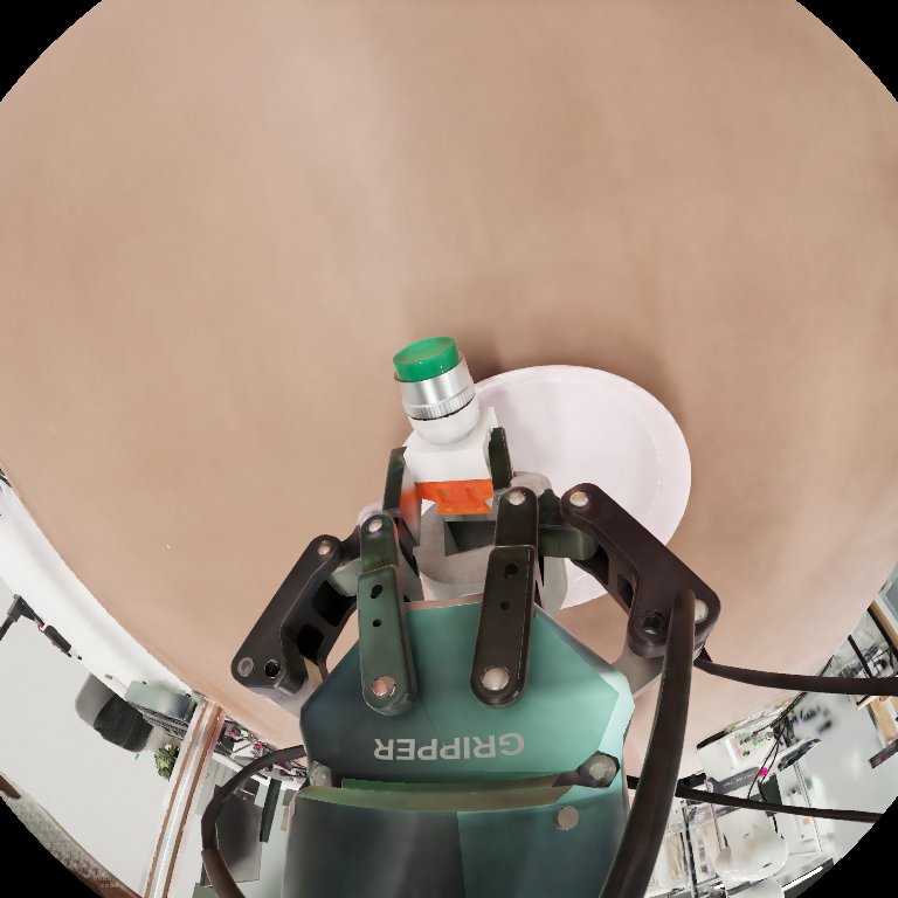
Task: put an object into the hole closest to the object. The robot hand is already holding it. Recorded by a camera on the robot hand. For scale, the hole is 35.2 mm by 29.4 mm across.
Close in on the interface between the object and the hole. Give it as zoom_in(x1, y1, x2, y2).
zoom_in(280, 310, 580, 610)
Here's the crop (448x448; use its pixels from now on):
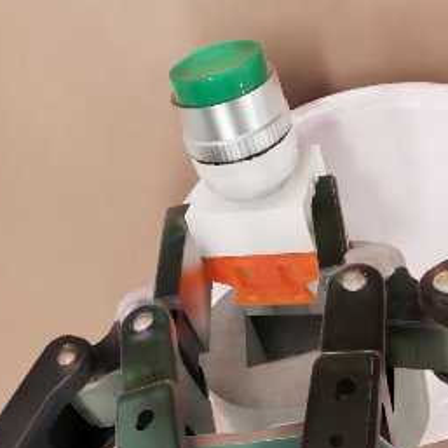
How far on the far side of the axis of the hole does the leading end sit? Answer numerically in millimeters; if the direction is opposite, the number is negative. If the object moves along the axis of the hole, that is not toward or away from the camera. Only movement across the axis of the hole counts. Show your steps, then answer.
Leading end at (296, 302), hole at (300, 321)
Gap along the axis ≈ 3.5 mm
Pushed straight in, it lands at (298, 310)
Its miss has a component of 9.9 px away from the camera
Scale that way ≈ 2.05 px/mm
Offset = 9.9 / 2.05 = 4.8 mm
So: 4.8
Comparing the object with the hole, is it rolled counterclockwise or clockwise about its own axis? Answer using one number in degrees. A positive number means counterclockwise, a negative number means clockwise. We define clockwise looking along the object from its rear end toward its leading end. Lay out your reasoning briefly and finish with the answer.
Across its leading end, its midline runs from (250, 303) to (343, 301)
Matched to the hole, that would run from (249, 314) to (342, 290)
So it's rolled about 18° clockwise
So: -18
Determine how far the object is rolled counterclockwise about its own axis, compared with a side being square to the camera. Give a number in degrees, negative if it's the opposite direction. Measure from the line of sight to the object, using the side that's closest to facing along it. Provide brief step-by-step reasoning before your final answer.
Across its leading end, its midline runs from (250, 303) to (343, 301)
Square to the camera, that would run from (250, 317) to (341, 287)
So it's rolled about 24° clockwise
So: -24
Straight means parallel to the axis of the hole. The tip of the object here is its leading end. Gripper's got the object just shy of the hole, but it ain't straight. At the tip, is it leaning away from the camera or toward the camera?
Away
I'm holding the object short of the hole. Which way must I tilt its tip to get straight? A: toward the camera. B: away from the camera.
A
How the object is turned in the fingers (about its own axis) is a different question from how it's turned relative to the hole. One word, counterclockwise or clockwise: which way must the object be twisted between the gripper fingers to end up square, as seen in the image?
counterclockwise
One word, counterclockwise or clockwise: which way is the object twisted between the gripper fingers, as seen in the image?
clockwise
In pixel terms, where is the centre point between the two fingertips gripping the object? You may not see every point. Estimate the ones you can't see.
(262, 219)
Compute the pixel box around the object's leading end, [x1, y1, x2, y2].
[247, 289, 345, 315]
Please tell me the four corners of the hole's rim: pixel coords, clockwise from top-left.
(244, 305), (347, 277), (364, 337), (246, 368)
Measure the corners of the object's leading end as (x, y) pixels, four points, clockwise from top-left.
(254, 292), (345, 289), (341, 313), (247, 315)
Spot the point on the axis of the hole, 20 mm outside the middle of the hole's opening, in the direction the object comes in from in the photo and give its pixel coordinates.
(282, 271)
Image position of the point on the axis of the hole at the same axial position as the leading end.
(297, 312)
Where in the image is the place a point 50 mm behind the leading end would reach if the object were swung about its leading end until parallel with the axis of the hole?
(247, 163)
